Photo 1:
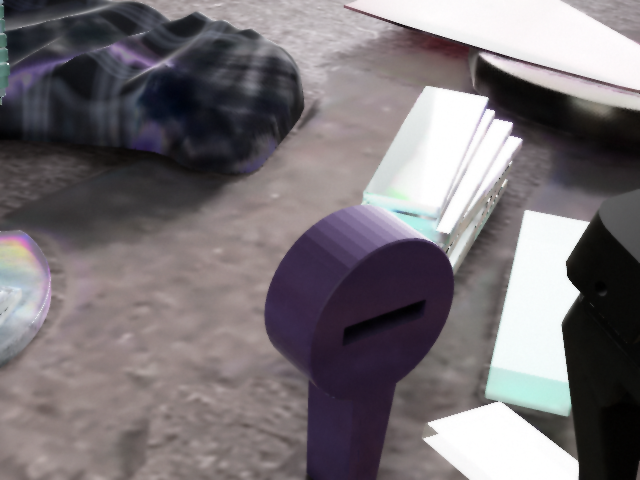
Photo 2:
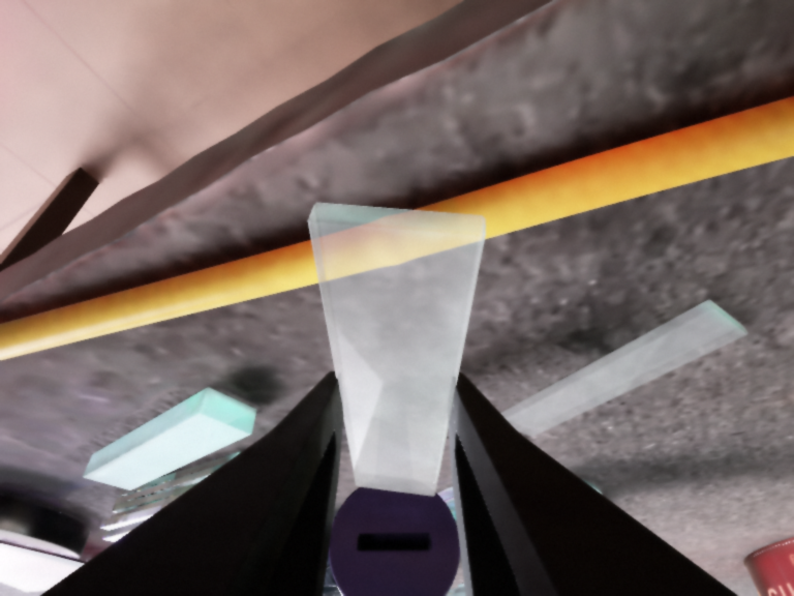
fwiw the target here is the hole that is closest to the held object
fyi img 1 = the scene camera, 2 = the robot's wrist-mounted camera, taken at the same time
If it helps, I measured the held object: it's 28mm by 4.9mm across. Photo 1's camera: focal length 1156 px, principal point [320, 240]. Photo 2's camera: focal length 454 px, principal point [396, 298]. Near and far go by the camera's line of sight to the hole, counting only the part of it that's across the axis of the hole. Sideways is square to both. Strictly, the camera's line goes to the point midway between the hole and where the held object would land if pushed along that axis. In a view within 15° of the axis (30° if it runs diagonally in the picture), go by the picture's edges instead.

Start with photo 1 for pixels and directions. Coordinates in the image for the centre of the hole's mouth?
[385, 322]

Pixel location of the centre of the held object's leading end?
[461, 418]

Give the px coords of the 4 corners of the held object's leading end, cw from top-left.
[424, 422], [500, 400], [495, 415], [419, 438]

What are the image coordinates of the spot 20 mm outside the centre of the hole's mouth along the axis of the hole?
[431, 359]

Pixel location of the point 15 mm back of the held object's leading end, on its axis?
[500, 451]

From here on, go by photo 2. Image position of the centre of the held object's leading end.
[395, 484]

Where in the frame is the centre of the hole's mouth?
[394, 541]

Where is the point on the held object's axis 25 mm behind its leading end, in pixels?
[395, 456]

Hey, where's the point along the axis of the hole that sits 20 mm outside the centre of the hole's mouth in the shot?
[394, 526]

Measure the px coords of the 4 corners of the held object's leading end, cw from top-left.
[358, 472], [435, 482], [434, 497], [355, 486]

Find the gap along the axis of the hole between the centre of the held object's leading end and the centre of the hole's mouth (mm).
34.3

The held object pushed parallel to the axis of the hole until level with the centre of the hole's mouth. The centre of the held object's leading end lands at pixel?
[395, 515]

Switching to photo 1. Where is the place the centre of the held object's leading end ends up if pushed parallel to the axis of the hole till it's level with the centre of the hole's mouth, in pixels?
[379, 351]

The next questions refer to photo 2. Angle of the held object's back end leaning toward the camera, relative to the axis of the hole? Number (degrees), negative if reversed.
0

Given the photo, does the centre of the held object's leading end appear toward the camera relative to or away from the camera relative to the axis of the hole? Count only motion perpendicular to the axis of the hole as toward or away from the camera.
Away

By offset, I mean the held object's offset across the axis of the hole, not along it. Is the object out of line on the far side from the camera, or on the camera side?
On the far side from the camera, 9.8 mm.

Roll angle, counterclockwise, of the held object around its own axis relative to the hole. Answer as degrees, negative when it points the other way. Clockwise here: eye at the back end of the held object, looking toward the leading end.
-8

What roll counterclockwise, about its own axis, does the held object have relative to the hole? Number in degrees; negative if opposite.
-8

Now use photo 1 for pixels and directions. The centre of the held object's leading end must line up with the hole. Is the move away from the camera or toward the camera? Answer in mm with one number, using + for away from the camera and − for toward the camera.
-6.6
